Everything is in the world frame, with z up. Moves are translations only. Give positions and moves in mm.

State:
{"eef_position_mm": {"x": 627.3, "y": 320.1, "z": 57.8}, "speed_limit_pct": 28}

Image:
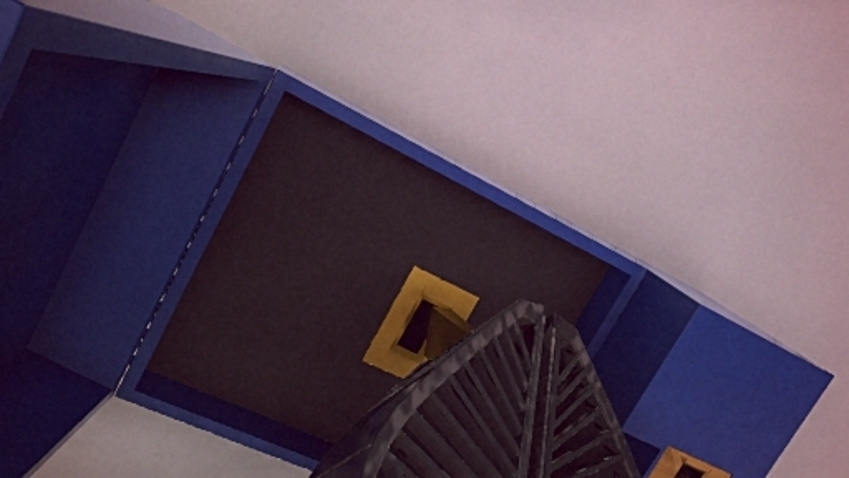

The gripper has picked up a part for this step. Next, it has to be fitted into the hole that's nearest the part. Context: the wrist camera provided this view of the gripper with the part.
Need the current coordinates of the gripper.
{"x": 627.3, "y": 320.1, "z": 57.8}

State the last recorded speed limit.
28%

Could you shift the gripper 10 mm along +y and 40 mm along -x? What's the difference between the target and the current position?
{"x": -40.0, "y": 10.0, "z": 0.0}
